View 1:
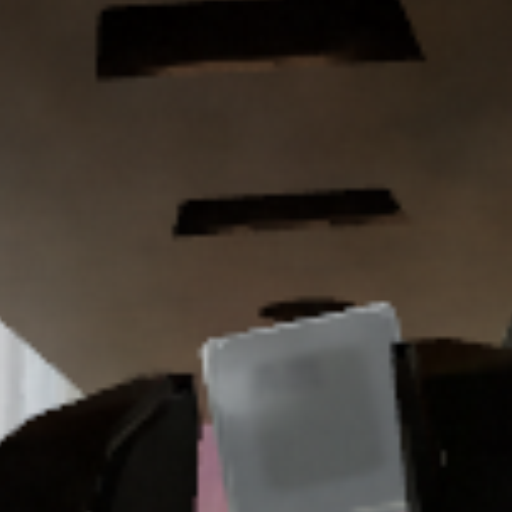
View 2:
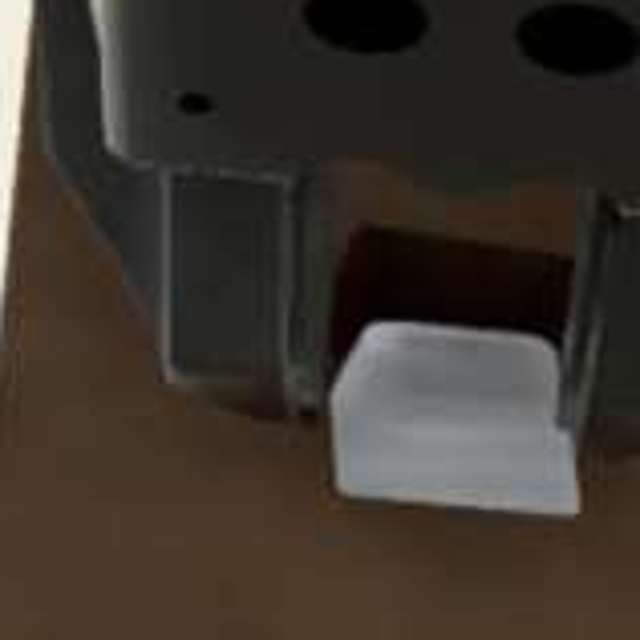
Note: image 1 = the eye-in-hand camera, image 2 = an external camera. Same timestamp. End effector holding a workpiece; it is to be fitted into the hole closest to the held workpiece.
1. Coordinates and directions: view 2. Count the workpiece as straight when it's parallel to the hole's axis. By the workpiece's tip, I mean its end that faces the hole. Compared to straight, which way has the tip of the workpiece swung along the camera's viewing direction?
Toward the camera

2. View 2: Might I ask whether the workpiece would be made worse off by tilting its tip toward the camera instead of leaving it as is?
Yes

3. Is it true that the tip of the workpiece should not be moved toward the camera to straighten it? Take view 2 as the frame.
Yes

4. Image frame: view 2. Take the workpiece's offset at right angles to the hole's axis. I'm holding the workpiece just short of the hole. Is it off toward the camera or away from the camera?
It's off away from the camera.

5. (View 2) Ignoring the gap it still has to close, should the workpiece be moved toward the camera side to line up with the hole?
Yes

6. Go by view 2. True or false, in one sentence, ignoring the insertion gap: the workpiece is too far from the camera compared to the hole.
True, it is too far from the camera.

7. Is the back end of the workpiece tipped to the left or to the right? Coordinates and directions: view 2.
right

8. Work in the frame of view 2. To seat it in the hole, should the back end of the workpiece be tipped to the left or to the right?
left

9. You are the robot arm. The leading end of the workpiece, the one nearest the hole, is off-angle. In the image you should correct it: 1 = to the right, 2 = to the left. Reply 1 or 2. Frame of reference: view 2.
1
